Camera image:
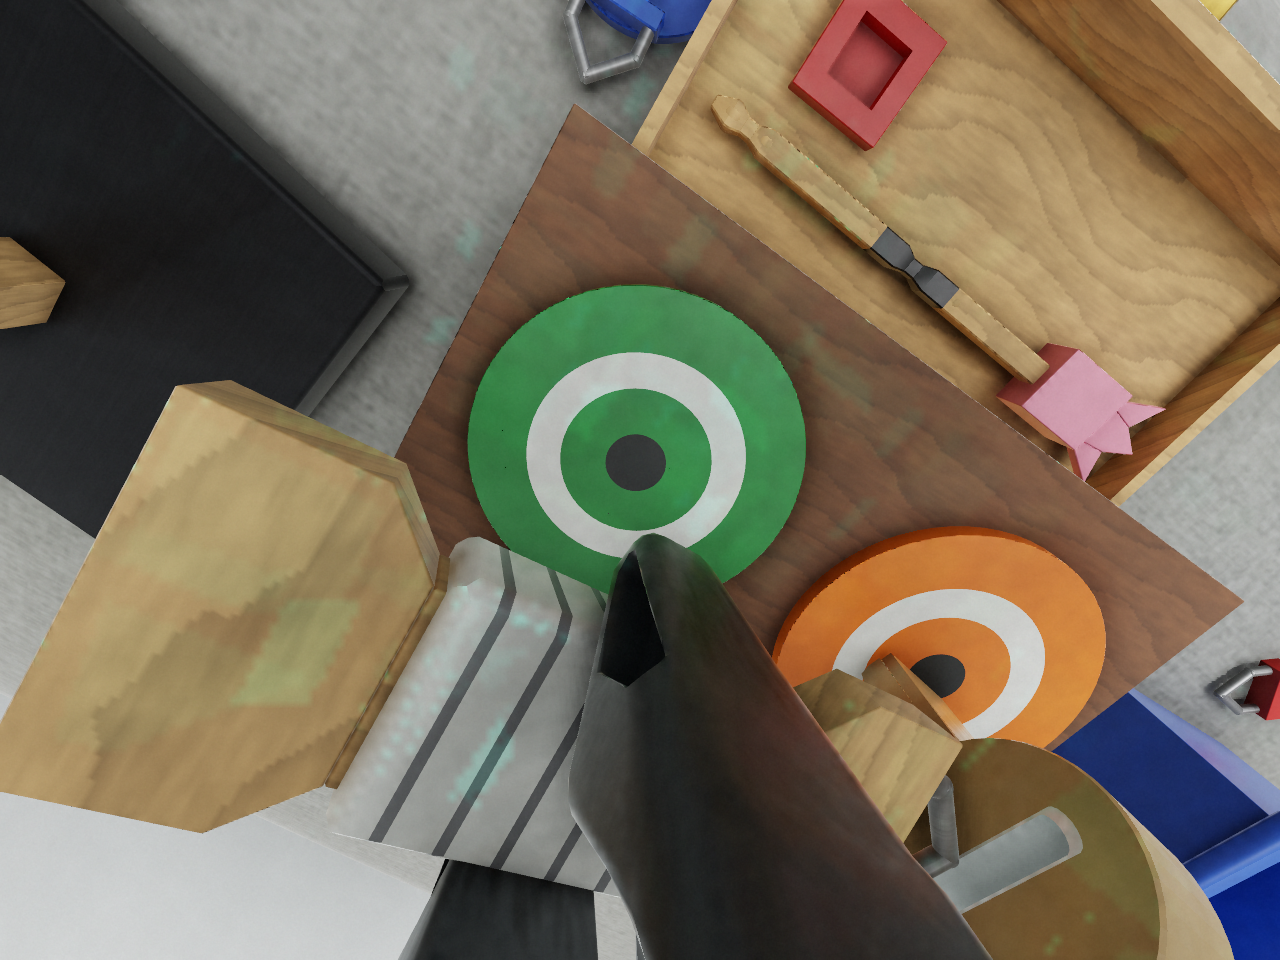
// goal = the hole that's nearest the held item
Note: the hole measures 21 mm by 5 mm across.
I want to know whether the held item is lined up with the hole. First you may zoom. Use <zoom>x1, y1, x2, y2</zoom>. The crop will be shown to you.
<zoom>770, 580, 1150, 960</zoom>
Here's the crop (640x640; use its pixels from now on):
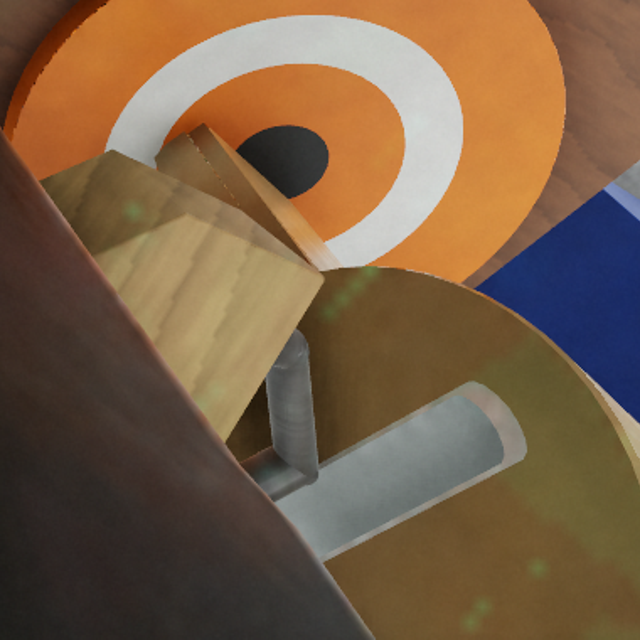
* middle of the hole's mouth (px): [365, 488]
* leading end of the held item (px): [308, 465]
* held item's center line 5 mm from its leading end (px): [267, 451]
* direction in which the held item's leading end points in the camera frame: [0.82, 0.45, 0.35]
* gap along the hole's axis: 0.2 cm
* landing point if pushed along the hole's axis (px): [325, 479]

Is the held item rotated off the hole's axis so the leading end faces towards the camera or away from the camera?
away

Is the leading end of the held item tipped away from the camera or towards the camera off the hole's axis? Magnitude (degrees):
away, 4°

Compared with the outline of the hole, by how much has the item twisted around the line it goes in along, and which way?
Anticlockwise, 19°.

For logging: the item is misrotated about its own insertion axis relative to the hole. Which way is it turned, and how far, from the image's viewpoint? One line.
counterclockwise 19 degrees

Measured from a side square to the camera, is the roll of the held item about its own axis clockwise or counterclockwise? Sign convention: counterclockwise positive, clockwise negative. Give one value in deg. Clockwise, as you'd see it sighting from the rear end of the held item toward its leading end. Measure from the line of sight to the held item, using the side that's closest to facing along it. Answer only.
-29

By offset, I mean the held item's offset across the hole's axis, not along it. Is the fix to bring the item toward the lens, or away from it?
Toward the lens, 3 mm.

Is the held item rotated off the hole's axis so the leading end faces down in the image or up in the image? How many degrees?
up, 13°

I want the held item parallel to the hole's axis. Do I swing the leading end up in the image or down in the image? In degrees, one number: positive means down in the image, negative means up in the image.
13
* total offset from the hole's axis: 0.3 cm
